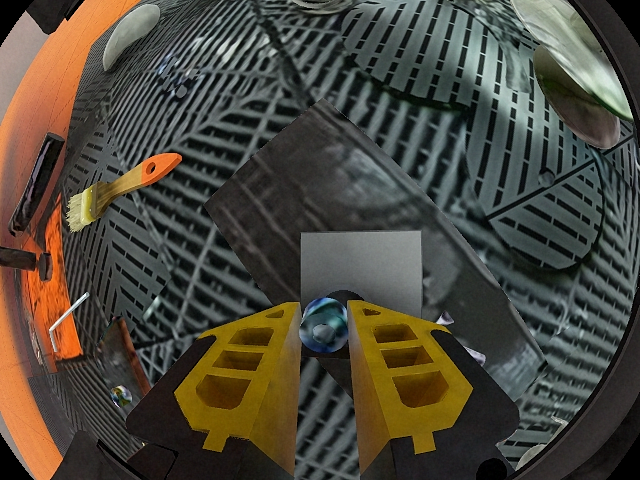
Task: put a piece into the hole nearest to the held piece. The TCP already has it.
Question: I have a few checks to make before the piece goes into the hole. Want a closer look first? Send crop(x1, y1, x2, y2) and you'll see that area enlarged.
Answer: crop(260, 270, 390, 400)
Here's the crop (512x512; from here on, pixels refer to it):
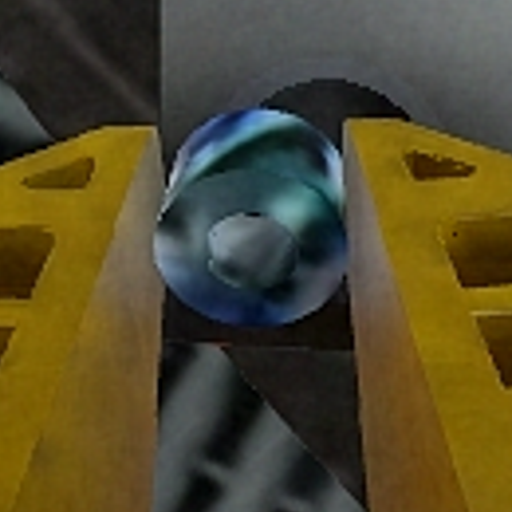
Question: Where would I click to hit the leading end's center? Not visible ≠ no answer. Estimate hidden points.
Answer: (259, 181)
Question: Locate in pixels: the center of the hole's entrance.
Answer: (327, 182)
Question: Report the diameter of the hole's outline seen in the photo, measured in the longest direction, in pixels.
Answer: 209 px
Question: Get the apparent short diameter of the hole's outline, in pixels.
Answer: 199 px
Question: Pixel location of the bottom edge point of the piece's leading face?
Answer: (261, 252)
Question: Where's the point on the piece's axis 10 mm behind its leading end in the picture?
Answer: (253, 234)
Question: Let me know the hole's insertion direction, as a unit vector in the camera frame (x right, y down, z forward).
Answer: [0.17, 0.09, 0.98]
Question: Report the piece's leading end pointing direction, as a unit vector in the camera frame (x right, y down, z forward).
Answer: [0.08, -0.24, 0.97]
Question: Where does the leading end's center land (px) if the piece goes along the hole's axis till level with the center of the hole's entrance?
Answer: (271, 166)
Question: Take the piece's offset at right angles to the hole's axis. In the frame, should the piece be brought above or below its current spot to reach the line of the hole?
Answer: Below
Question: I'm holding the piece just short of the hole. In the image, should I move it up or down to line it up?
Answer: down
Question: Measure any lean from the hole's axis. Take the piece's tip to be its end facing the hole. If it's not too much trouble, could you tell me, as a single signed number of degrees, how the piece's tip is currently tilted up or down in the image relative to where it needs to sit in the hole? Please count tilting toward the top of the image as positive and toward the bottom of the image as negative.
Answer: +19°
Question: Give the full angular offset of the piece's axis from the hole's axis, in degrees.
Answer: 20°
